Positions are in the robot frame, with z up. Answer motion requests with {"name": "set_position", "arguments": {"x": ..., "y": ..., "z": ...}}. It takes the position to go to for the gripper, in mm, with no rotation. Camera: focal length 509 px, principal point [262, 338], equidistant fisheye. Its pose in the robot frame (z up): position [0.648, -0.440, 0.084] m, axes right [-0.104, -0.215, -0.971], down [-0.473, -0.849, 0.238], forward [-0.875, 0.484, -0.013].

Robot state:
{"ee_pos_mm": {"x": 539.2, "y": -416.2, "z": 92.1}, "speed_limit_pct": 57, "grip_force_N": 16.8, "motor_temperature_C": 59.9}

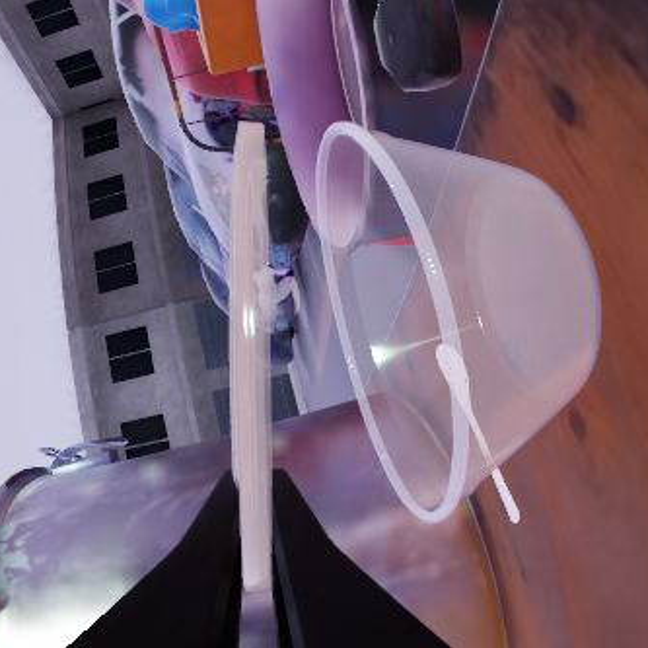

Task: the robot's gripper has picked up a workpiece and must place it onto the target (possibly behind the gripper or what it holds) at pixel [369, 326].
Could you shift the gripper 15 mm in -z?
{"name": "set_position", "arguments": {"x": 539.2, "y": -416.2, "z": 77.1}}
